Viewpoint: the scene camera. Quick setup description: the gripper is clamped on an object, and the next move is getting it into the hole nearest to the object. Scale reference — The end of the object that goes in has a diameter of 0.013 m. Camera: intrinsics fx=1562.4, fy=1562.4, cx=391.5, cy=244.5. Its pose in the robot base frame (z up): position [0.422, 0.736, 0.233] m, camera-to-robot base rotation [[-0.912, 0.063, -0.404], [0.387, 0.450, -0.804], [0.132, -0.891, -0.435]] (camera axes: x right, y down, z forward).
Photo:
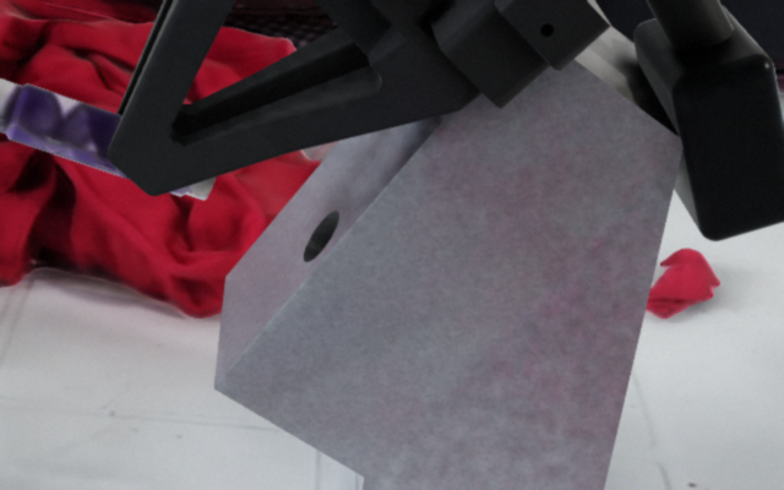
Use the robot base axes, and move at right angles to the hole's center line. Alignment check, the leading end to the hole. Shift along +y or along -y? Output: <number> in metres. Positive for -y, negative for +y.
+0.0002

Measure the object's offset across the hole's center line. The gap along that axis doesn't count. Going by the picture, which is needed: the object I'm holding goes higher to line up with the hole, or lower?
higher

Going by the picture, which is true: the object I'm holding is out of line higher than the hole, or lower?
lower

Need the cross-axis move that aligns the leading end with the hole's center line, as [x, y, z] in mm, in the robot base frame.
[-1.2, -0.2, 1.8]

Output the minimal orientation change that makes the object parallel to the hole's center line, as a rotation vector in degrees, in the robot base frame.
[-4, -14, -1]

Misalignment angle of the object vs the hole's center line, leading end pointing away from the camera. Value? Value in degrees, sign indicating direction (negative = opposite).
-4.2

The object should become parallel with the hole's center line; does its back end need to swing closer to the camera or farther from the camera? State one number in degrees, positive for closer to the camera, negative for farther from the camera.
+4.2

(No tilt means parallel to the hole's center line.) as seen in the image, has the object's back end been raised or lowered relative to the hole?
it's been lowered.

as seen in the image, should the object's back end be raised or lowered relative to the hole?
it should be raised.
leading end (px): (212, 177)
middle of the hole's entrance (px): (321, 236)
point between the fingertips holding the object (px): (130, 163)
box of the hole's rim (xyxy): [303, 210, 339, 262]
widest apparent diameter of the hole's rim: 60 px
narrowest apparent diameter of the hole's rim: 18 px
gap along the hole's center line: 0.0293 m
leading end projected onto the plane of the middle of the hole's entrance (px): (316, 243)
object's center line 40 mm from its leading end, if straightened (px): (61, 80)
